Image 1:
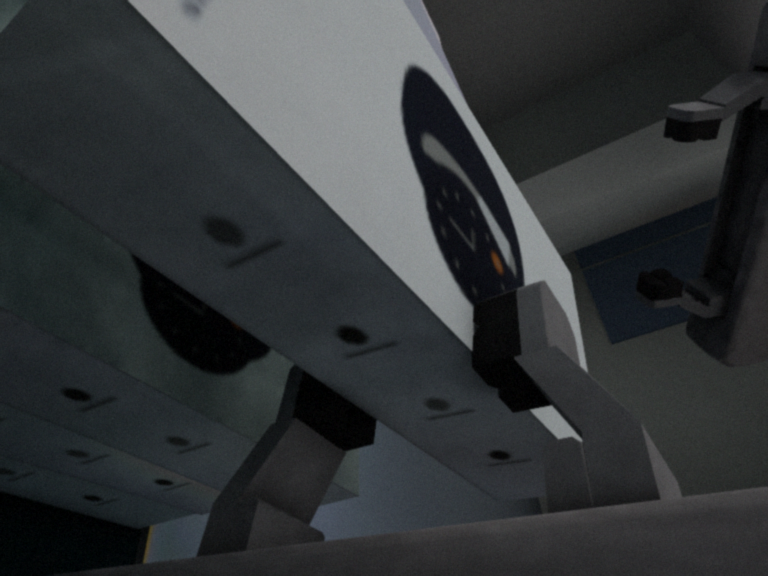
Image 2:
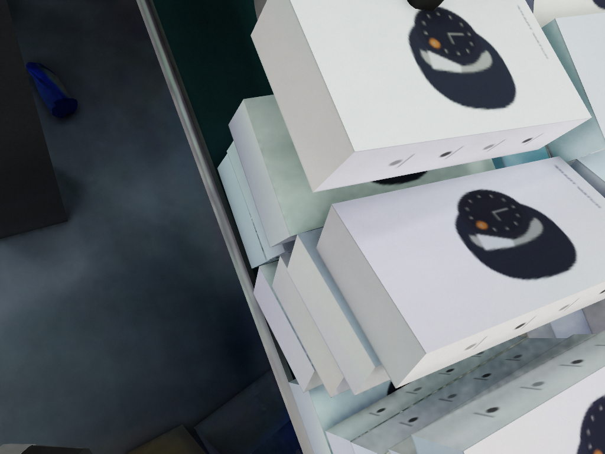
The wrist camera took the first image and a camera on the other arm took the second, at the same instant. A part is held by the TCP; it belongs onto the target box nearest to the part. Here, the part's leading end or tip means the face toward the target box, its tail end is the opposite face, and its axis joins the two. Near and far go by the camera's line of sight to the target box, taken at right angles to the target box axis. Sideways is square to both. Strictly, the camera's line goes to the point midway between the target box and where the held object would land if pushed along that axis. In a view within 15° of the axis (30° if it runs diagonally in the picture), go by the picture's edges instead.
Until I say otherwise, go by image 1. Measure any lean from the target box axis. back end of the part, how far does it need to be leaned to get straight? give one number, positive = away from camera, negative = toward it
+9.7°
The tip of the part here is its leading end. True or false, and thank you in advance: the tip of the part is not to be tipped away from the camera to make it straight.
True
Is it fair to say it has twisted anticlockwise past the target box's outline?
No
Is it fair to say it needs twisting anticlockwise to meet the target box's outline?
Yes
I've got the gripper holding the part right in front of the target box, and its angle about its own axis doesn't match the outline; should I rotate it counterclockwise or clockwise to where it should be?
Rotate it 2.2° counterclockwise.
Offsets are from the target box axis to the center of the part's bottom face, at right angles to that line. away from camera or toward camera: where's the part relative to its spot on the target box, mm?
away from camera, 0.7 mm
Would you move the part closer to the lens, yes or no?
Yes
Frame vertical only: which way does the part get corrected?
Toward the top
